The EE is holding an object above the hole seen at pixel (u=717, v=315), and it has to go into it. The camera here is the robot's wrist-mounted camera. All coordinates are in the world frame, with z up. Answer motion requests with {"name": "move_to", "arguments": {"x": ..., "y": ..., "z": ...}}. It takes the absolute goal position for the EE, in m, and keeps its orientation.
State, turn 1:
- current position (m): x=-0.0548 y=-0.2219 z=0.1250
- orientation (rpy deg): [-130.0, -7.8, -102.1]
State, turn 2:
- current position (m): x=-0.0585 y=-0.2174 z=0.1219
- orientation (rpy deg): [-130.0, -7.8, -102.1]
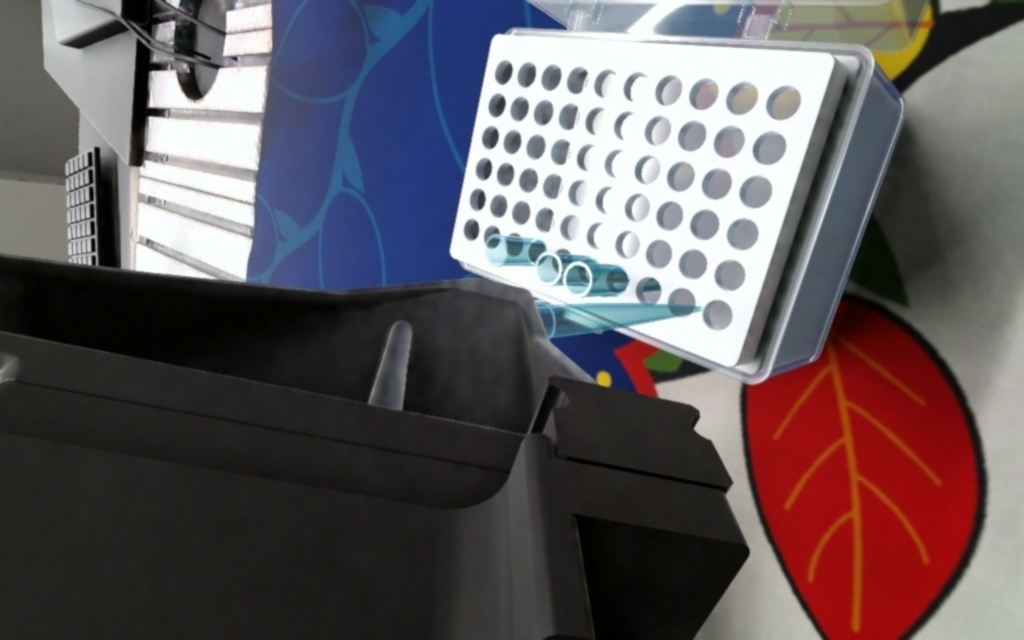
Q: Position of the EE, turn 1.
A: x=-0.0548 y=-0.2219 z=0.1250
